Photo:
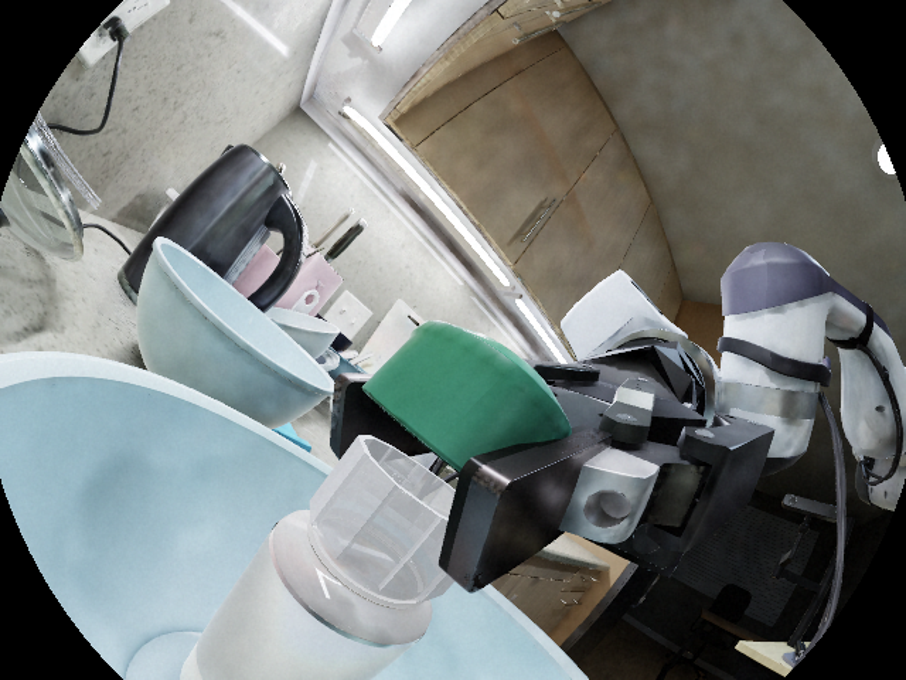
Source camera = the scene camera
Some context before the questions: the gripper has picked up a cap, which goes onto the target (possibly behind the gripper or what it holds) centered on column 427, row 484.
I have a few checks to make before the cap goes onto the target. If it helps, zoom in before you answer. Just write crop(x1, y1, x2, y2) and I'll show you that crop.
crop(220, 300, 540, 620)
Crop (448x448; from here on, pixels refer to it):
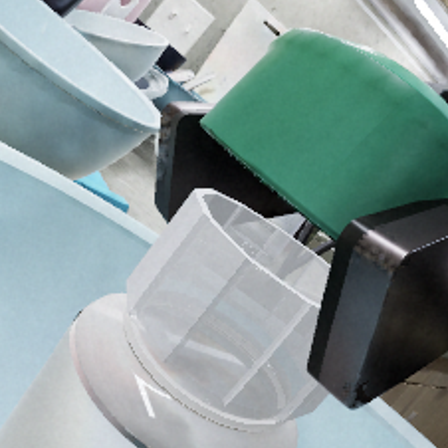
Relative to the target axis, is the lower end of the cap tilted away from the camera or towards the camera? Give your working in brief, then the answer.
Lower end at [299, 216]
20 mm back along its center line: [385, 116]
If it were straight, that would be at [379, 107]
The difference has a component of 2.8 px away from the camera
At about 1.2 px/mm, that's 2.8 / 1.2 = 2.3 mm
Its tail end leans asin(2.3 / 20) = 7° that way, so its lower end points towards the camera
Answer: Towards
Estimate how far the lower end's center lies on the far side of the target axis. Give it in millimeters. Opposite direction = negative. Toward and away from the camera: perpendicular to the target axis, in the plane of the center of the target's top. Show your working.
Lower end at [299, 216], target at [291, 257]
Gap along the axis ≈ 5.9 mm
Pushed straight on, it lands at [275, 247]
Its miss has a component of 1.0 px towards the camera
Scale that way ≈ 1.26 px/mm
Offset = 1.0 / 1.26 = 0.8 mm
Answer: -0.8
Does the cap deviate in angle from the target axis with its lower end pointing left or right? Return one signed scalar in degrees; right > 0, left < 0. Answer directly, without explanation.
-4
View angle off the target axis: 79 degrees
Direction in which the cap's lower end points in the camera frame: [-0.65, 0.70, -0.31]
